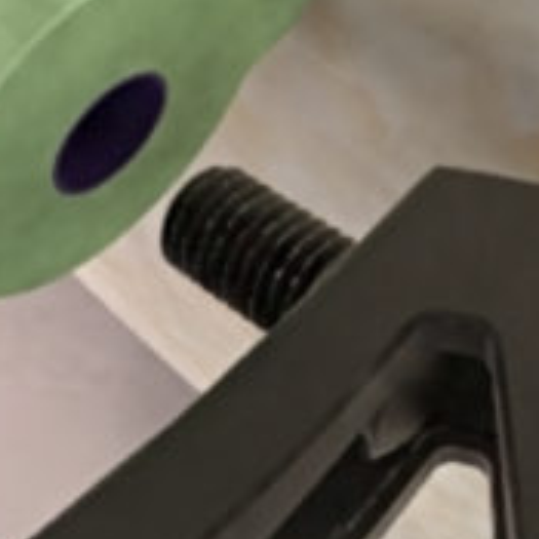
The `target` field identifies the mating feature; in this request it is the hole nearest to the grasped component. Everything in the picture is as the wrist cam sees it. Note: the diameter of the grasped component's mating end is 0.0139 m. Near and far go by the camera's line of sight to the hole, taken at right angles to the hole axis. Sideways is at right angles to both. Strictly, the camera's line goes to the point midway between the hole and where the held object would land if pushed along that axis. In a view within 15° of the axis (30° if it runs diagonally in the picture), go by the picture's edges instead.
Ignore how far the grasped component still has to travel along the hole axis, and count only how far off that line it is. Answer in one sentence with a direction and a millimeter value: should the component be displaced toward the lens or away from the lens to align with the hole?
It should be displaced 4.8 mm toward the lens.
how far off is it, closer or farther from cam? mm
farther, 4.8 mm
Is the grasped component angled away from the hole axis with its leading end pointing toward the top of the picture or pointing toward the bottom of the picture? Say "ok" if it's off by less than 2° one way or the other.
down
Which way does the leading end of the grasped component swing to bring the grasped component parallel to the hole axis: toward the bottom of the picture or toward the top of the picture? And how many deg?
6° up
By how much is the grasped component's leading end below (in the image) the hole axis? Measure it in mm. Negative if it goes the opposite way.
0.4
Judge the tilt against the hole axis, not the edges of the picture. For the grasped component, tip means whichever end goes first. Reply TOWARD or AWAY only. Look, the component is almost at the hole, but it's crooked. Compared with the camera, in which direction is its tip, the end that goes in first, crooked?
AWAY
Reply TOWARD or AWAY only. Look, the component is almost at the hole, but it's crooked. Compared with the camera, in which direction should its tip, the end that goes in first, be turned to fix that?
TOWARD
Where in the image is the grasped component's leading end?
x=196, y=213
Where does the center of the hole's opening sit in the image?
x=111, y=135
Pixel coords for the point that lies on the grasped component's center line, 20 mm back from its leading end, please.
x=330, y=302
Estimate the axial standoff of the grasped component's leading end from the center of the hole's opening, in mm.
12.3
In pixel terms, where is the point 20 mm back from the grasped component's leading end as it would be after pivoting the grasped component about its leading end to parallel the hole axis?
x=328, y=324
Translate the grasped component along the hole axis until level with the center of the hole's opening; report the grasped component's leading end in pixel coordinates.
x=122, y=148
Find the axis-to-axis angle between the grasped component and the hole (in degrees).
14
